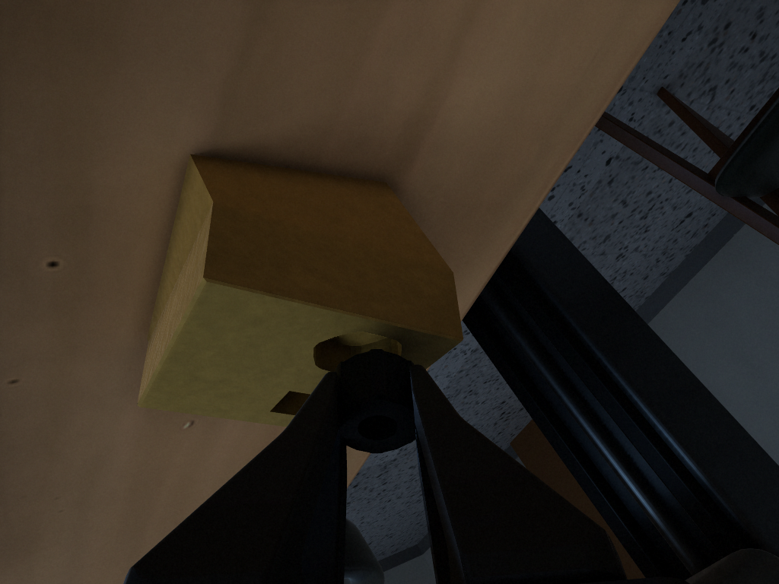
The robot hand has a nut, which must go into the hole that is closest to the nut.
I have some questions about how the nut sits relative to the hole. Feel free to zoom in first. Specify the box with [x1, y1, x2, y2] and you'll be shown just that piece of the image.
[260, 260, 490, 490]
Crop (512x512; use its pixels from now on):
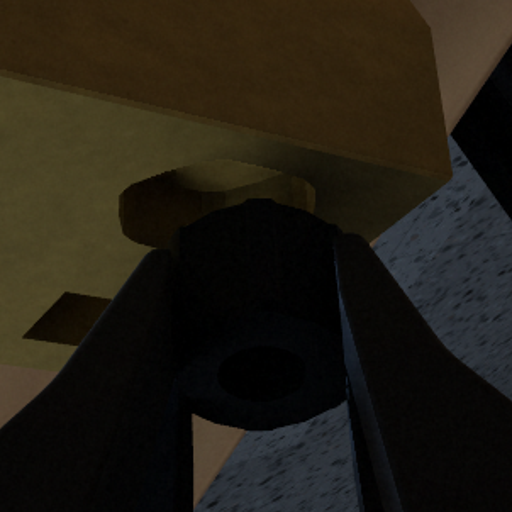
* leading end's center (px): (256, 259)
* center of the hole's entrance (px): (217, 212)
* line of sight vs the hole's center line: 62°
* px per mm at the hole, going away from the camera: 4.0
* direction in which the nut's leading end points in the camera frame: [-0.05, -0.65, 0.76]
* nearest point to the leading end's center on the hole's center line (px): (219, 274)
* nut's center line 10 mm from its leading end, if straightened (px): (261, 342)
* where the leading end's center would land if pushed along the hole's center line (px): (253, 196)
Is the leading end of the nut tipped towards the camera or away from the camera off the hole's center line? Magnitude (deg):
away, 16°
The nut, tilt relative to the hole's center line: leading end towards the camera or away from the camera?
away
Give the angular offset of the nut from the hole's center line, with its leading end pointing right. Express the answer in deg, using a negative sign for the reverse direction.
1
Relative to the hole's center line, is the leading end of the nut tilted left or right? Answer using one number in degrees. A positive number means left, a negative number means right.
-1
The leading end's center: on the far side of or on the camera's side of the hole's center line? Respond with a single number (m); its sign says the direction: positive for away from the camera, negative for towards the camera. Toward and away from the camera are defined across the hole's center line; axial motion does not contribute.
-0.0034
